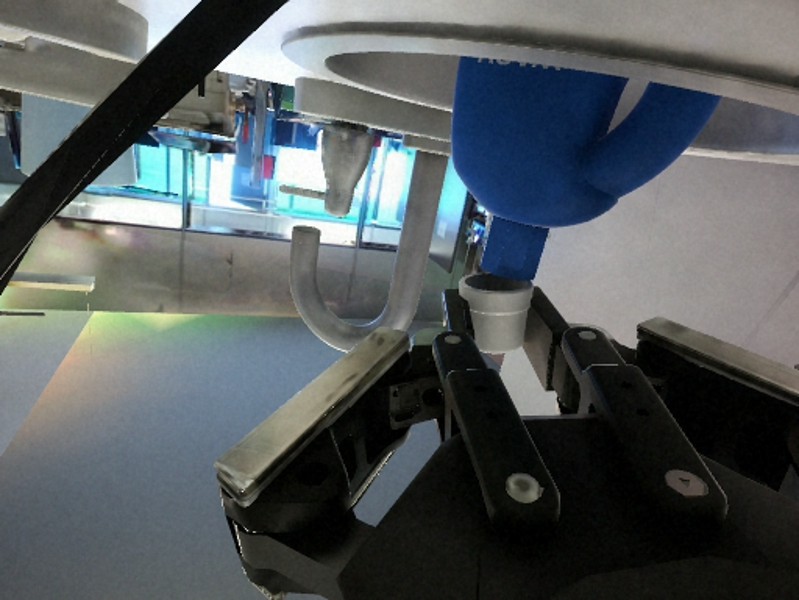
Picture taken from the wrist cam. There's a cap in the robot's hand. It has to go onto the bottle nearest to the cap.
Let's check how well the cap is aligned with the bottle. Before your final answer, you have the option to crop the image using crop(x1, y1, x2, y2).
crop(400, 220, 560, 380)
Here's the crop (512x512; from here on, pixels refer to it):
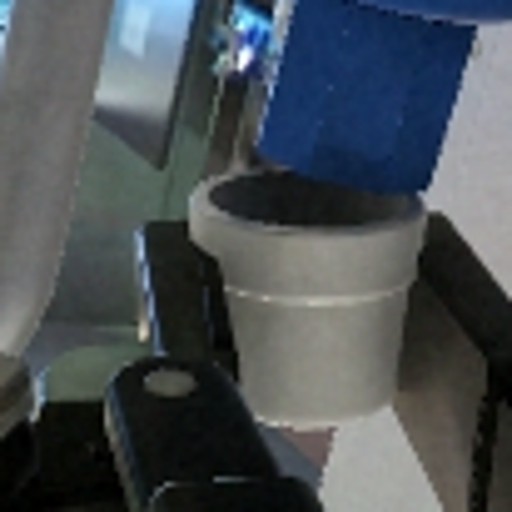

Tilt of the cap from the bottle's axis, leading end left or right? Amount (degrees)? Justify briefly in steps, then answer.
Leading end at (306, 197)
20 mm back along its center line: (298, 366)
If it were straight, that would be at (263, 363)
The difference has a component of 34.8 px right
At about 8.92 px/mm, that's 34.8 / 8.92 = 3.9 mm
Its rear end leans asin(3.9 / 20) = 11° that way, so its leading end points left
So: 11° left

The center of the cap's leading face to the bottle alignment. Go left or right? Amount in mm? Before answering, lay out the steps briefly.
Leading end at (306, 197), bottle at (340, 164)
Gap along the axis ≈ 3.7 mm
Pushed straight on, it lands at (315, 165)
Its miss has a component of 24.6 px left
Scale that way ≈ 9.28 px/mm
Offset = 24.6 / 9.28 = 2.7 mm
So: 2.7 mm right

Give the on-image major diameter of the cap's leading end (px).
236

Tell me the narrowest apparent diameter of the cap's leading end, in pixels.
66

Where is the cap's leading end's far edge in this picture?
(314, 167)

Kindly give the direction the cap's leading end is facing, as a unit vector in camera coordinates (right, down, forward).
[-0.02, -0.95, -0.32]
